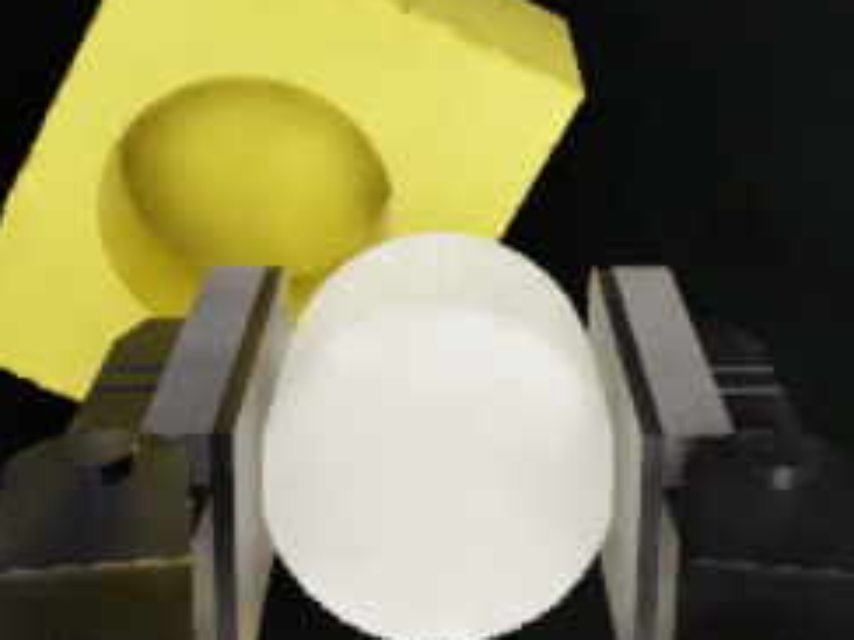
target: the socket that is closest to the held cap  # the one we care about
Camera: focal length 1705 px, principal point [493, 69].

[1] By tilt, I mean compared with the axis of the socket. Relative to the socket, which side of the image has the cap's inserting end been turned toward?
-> Right
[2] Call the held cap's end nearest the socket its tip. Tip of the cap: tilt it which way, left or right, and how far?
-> 2° to the left
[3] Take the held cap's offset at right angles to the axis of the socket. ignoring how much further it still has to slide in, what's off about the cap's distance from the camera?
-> it's too far
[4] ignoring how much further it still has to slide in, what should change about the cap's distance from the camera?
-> make it closer
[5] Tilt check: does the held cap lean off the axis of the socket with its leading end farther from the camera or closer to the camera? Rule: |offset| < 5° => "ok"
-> Farther
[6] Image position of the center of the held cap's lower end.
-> [439, 382]
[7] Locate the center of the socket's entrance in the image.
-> [245, 214]
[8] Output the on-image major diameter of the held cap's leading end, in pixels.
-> 308
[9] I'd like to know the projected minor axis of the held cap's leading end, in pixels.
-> 296
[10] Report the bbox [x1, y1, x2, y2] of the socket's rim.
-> [96, 75, 394, 344]
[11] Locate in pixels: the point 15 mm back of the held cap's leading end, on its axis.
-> [439, 437]
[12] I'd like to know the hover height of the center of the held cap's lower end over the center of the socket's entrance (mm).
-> 22.4
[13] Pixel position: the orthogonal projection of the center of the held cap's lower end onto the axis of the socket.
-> [222, 316]
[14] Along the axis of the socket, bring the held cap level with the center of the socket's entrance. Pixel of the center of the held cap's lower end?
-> [437, 274]
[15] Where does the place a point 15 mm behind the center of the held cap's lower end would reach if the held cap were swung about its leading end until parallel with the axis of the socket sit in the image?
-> [441, 472]
